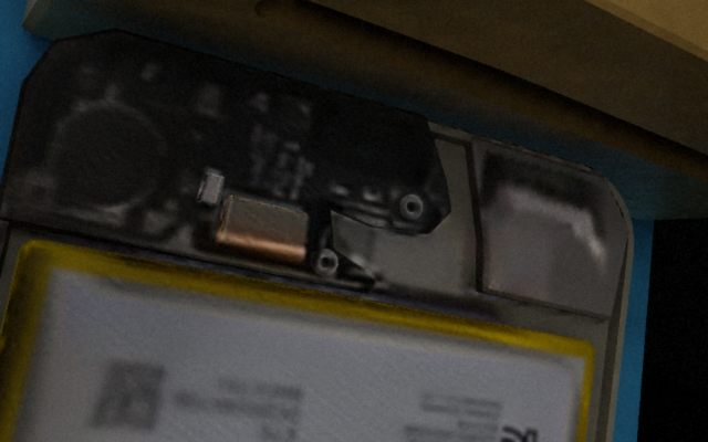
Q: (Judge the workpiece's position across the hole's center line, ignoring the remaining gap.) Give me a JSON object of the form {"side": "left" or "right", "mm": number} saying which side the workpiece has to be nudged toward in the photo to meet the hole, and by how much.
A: {"side": "right", "mm": 22}
